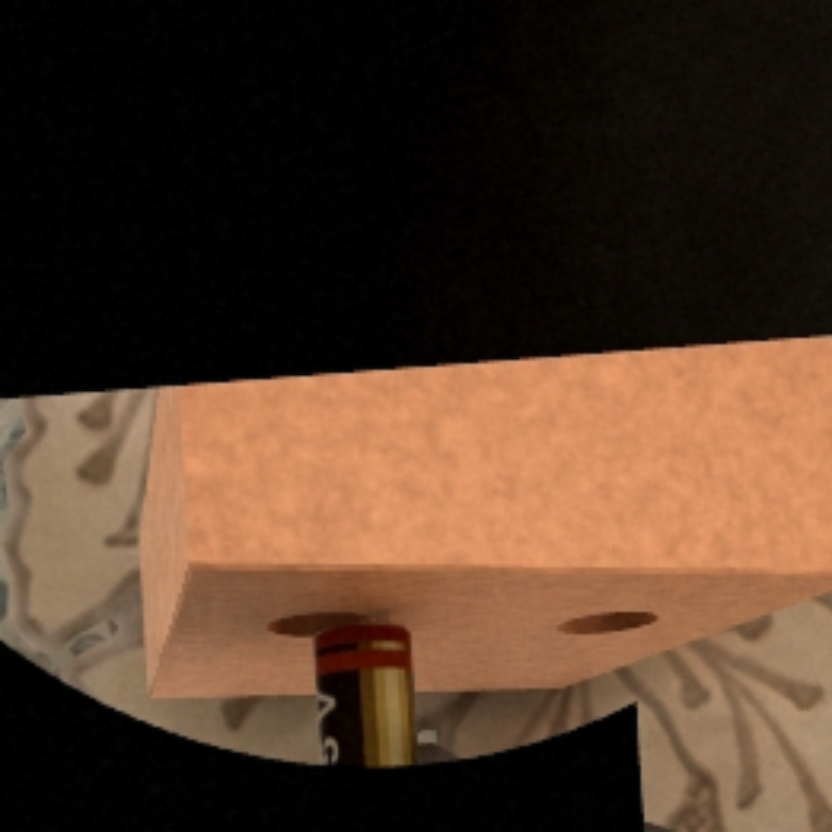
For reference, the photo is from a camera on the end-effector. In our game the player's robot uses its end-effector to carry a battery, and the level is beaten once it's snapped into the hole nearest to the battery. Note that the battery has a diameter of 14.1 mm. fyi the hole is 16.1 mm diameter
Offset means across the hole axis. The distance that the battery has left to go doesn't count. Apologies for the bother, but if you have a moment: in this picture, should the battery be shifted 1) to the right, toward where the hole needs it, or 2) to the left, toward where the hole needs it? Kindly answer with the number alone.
2

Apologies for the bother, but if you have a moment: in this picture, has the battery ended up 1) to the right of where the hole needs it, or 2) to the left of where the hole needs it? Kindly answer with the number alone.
1

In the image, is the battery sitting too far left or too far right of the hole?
Right
